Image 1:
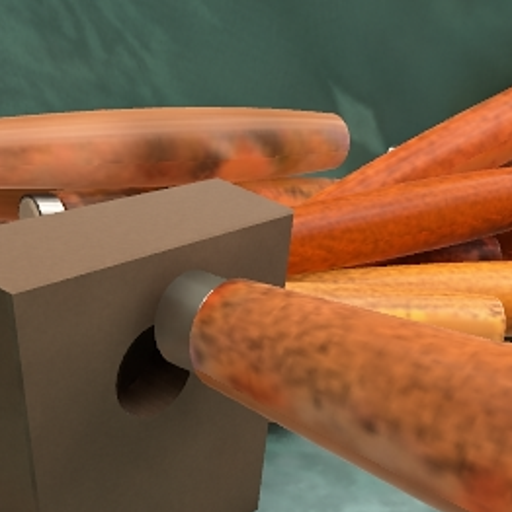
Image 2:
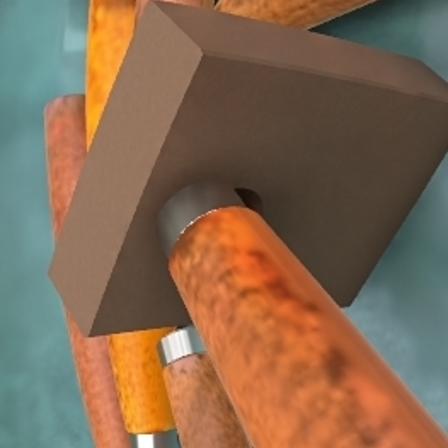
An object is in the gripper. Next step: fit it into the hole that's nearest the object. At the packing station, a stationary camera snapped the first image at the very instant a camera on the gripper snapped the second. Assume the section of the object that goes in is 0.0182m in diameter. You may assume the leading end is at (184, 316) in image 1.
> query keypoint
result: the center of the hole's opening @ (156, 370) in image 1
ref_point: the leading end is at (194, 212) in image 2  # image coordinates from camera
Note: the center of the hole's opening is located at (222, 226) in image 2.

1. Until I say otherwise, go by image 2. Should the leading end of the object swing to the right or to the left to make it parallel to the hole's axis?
left
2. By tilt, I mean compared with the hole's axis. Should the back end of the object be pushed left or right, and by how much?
Right, 3.8°
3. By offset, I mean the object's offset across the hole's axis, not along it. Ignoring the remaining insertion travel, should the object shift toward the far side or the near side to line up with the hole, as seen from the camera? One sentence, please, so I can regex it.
It should shift toward the far side.
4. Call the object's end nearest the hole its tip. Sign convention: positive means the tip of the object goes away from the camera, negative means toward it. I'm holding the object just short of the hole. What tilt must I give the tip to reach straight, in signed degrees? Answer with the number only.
-4.6
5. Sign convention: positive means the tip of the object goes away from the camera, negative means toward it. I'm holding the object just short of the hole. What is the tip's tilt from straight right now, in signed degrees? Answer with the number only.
4.6
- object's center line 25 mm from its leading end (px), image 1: (290, 358)
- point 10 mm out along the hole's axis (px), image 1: (195, 393)
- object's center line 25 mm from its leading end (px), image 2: (250, 298)
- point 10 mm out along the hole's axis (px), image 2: (247, 257)
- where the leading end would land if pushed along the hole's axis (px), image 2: (190, 207)
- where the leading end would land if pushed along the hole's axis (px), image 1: (177, 312)
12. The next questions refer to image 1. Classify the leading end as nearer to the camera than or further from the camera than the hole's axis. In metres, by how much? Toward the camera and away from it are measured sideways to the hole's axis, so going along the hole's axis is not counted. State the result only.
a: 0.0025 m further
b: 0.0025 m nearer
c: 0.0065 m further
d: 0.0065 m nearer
b
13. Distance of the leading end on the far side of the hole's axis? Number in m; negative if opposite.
-0.0025
